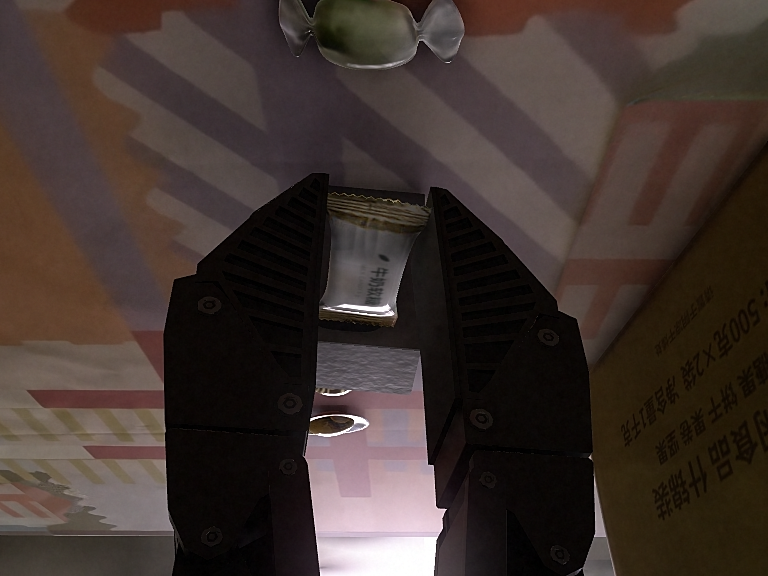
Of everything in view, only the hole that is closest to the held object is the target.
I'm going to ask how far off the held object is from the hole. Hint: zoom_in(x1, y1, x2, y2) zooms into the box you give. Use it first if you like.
zoom_in(260, 180, 480, 400)
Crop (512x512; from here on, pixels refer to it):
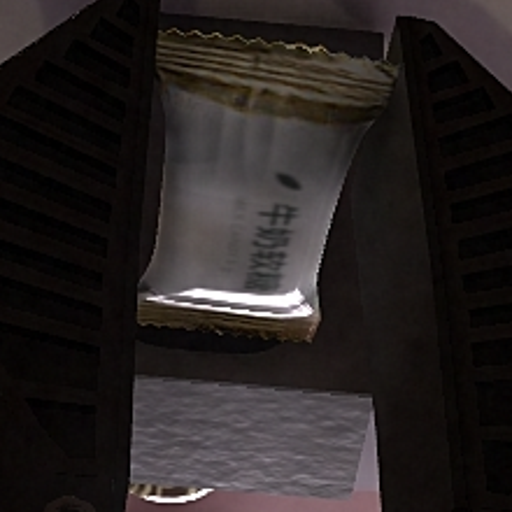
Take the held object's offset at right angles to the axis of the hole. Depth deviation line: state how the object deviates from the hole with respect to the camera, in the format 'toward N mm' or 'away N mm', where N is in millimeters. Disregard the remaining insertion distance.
toward 2.5 mm
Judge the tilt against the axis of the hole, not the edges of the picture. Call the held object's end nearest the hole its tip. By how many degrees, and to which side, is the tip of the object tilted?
4° to the left
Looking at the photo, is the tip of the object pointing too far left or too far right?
It's pointing too far left.
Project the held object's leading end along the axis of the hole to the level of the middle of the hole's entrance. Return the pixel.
(219, 340)
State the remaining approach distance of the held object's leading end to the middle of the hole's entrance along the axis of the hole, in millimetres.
2.1 mm
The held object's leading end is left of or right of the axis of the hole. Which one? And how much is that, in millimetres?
2.4 mm right
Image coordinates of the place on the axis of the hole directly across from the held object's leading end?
(203, 316)
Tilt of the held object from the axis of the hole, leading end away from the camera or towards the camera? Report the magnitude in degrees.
1° towards
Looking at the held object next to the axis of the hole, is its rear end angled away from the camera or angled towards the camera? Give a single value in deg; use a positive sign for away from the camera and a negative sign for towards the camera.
1
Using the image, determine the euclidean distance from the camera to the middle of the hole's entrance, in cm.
21.6 cm
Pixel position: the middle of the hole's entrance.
(202, 324)
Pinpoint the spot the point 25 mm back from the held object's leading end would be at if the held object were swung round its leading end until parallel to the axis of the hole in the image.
(226, 226)
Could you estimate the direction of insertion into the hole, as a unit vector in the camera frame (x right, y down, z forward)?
[-0.07, 0.56, 0.82]
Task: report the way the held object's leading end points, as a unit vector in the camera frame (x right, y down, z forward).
[-0.14, 0.57, 0.81]
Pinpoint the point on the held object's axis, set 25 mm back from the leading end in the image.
(240, 224)
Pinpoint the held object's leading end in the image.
(219, 332)
